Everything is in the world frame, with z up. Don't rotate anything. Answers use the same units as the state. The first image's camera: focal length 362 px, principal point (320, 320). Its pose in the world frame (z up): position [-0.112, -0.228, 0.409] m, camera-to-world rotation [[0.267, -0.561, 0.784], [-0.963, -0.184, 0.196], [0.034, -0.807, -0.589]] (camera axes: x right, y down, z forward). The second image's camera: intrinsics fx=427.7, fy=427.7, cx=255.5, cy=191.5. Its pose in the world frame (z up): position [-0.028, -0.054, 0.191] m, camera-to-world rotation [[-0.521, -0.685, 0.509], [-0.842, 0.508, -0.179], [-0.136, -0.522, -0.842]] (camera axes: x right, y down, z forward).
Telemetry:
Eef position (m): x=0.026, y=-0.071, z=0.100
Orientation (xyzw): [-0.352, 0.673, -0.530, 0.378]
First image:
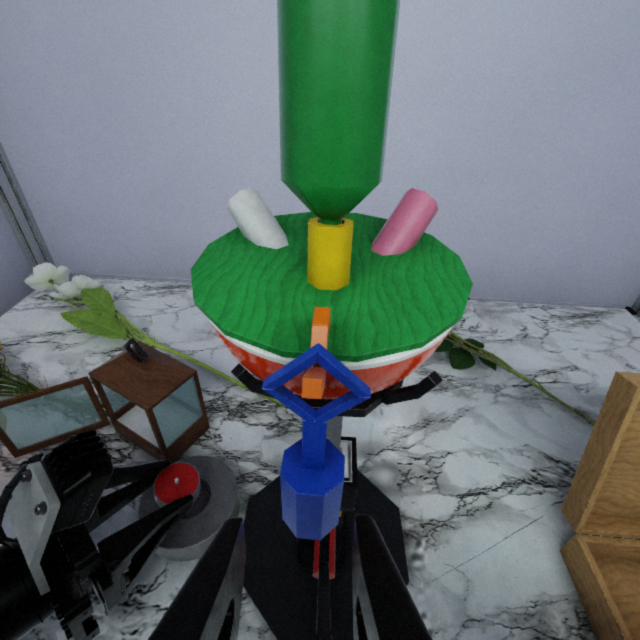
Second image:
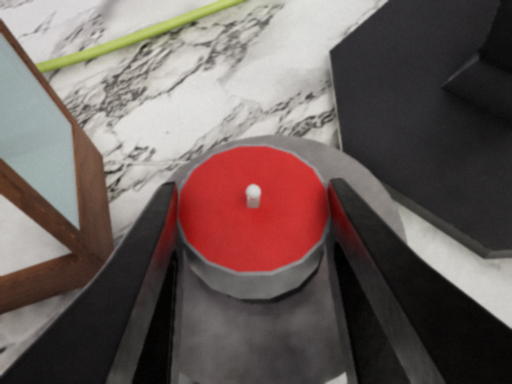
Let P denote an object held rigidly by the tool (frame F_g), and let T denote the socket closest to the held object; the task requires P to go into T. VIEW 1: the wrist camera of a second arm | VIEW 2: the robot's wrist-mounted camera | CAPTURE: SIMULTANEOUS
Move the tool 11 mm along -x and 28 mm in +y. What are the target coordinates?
x=0.015, y=-0.043, z=0.100

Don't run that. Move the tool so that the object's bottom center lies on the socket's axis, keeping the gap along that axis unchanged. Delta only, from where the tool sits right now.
x=0.006, y=-0.003, z=0.000

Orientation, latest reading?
[-0.352, 0.673, -0.530, 0.378]
